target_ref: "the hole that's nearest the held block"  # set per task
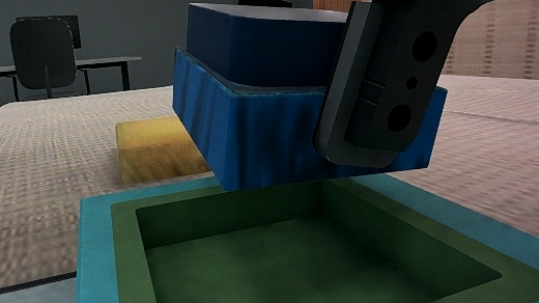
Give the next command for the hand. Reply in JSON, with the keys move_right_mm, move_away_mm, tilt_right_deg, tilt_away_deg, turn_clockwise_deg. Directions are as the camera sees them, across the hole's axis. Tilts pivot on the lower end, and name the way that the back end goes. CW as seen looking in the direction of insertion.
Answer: {"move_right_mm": -2.1, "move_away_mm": -37.9, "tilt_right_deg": -9, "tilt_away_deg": 6, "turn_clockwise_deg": 0}
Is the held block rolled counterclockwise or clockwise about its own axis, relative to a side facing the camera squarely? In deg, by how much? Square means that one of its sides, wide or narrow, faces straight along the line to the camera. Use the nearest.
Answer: counterclockwise, 29°
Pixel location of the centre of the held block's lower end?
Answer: [282, 135]
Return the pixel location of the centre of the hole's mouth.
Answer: [278, 238]
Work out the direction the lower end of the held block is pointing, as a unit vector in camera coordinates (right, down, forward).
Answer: [-0.06, 0.95, 0.31]
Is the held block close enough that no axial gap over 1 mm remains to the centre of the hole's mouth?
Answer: no
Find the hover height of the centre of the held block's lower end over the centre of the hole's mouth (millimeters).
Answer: 17.7 mm
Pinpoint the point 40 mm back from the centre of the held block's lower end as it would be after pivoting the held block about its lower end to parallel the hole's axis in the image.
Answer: [277, 14]
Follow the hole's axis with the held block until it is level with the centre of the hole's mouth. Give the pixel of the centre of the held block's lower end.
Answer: [283, 185]
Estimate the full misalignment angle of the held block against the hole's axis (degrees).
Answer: 11°
